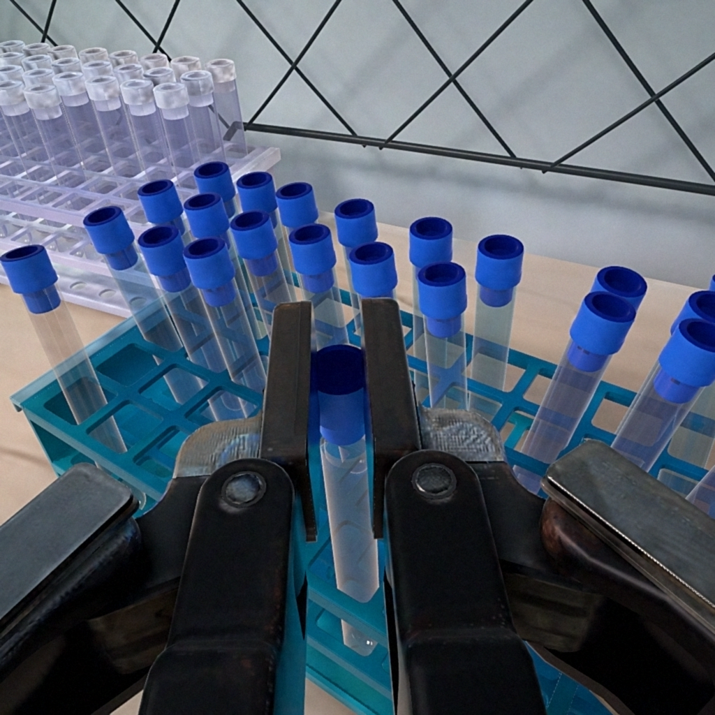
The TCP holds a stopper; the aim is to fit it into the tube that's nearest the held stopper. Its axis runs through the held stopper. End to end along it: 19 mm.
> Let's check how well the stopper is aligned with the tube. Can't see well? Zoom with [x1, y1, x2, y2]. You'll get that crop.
[220, 300, 450, 530]
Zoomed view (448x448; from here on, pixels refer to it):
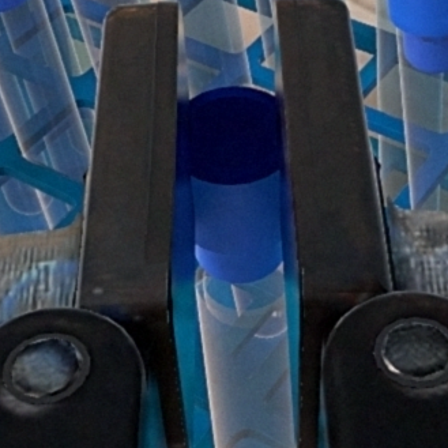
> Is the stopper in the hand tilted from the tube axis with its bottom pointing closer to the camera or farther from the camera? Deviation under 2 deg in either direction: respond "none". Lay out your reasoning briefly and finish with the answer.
If it were straight, the stopper would be seen about 43° from end-on
It's seen about 37° from end-on
Its rear end leans 43 - 37 = 6° closer to the camera, so its bottom points farther from the camera
=> Farther
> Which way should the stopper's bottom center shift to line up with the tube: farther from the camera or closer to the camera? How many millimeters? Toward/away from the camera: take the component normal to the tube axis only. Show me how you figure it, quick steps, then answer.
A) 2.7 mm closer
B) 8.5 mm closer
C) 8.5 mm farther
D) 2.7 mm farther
Bottom at (241, 250), tube at (246, 276)
Gap along the axis ≈ 7.2 mm
Pushed straight in, it lands at (245, 294)
Its miss has a component of 17.9 px closer to the camera
Scale that way ≈ 6.73 px/mm
Offset = 17.9 / 6.73 = 2.7 mm
=> D
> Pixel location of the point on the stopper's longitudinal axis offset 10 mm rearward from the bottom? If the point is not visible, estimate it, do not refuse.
(237, 191)
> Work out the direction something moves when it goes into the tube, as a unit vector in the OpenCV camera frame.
[0.04, 0.76, 0.65]
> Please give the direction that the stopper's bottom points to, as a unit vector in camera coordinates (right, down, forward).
[0.03, 0.69, 0.73]
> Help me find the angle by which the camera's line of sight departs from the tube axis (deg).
42
